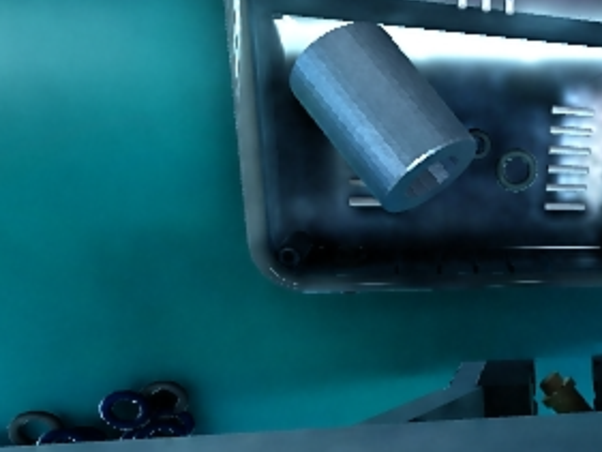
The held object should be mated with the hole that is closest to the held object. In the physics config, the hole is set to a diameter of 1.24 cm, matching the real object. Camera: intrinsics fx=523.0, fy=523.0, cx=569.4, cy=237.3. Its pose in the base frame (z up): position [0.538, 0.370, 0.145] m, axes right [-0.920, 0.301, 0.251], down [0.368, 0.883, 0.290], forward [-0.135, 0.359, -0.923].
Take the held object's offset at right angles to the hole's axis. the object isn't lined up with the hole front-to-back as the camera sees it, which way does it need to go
forward, toward the camera
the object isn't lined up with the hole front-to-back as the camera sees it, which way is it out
back, away from the camera
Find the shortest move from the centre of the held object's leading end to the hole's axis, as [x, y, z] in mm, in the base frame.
[-6.7, -6.6, 8.2]
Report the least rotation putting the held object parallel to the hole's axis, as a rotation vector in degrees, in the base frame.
[2, 1, -1]
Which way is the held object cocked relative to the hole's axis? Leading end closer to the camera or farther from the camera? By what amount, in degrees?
2° closer
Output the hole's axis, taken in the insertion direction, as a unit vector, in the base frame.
[0.28, -0.85, -0.45]
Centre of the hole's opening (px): (432, 177)
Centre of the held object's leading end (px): (546, 377)
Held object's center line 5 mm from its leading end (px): (562, 396)
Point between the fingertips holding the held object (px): (565, 389)
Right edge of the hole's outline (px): (458, 158)
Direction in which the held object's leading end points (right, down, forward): [-0.64, -0.77, 0.03]
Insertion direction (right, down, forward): [-0.63, -0.77, 0.07]
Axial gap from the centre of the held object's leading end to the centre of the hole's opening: 45 mm
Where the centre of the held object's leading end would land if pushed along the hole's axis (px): (414, 209)
